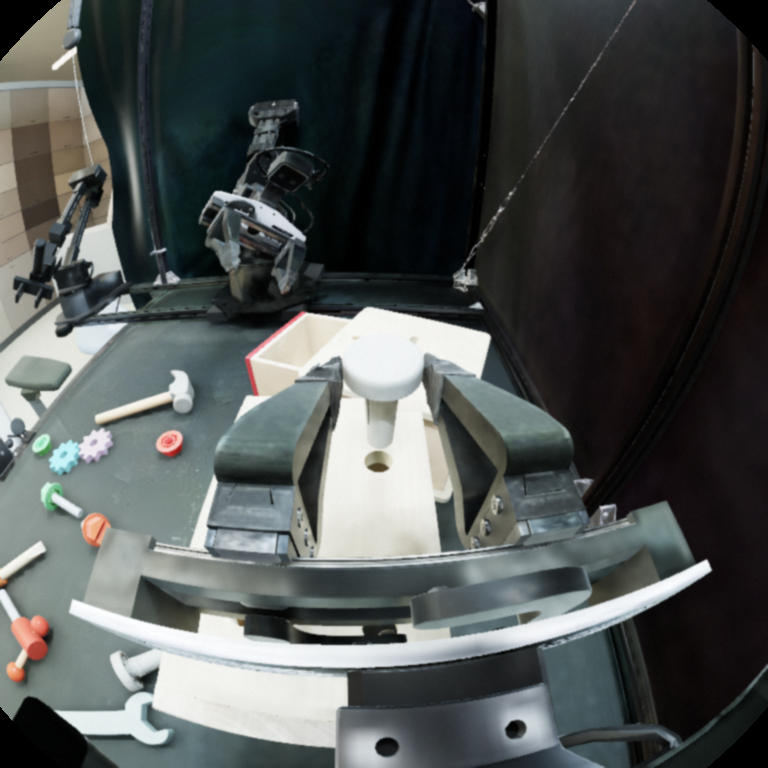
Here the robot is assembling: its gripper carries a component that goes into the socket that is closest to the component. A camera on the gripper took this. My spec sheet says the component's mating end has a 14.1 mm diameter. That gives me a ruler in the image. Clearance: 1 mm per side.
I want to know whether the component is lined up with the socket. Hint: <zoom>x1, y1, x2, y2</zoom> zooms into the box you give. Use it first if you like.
<zoom>310, 350, 470, 510</zoom>
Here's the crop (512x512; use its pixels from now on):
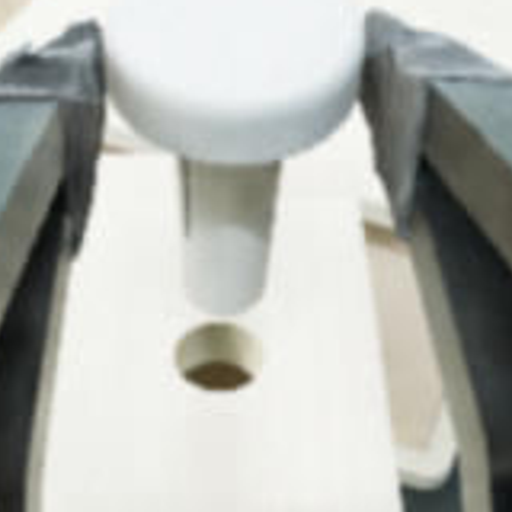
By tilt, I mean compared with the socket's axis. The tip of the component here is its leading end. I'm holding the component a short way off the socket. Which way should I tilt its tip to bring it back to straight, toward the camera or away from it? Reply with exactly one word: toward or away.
toward
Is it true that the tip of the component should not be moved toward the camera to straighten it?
No
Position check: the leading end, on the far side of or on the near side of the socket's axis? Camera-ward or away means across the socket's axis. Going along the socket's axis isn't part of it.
near side
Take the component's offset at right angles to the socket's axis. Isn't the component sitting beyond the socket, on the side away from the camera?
No
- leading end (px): (223, 283)
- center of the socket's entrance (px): (219, 356)
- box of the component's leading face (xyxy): [181, 251, 265, 317]
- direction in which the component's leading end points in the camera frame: [-0.04, 0.72, 0.69]
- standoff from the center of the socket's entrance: 23 mm
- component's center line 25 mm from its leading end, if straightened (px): (228, 167)
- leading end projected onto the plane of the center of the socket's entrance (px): (219, 373)
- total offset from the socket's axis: 4 mm
